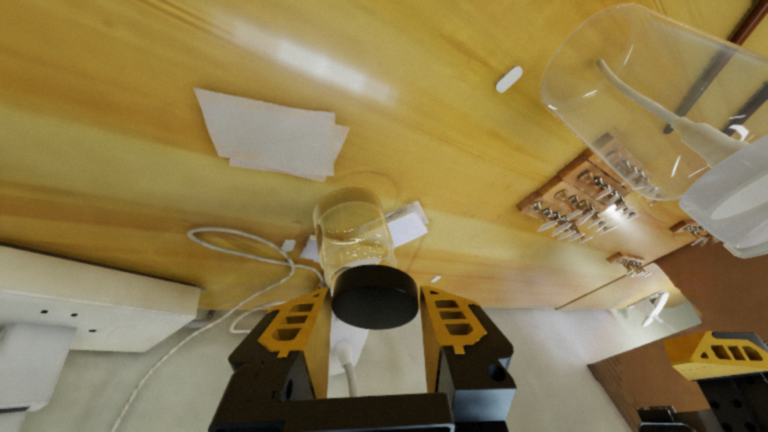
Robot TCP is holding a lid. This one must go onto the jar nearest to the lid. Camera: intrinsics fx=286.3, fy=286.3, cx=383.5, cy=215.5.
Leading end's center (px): (375, 288)
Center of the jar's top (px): (362, 276)
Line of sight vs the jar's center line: 64°
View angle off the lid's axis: 59°
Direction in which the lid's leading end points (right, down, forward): [0.02, -0.70, 0.72]
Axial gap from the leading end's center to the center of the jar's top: 11.6 mm
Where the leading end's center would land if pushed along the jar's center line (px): (371, 271)

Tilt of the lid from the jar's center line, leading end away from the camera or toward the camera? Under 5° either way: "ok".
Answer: Away

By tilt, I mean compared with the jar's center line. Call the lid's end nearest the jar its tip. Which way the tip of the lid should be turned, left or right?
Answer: It should be turned to the left.

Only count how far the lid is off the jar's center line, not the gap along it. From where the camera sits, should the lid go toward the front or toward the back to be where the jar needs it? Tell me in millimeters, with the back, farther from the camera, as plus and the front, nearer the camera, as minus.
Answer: +3.3 mm

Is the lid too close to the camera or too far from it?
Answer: Too close
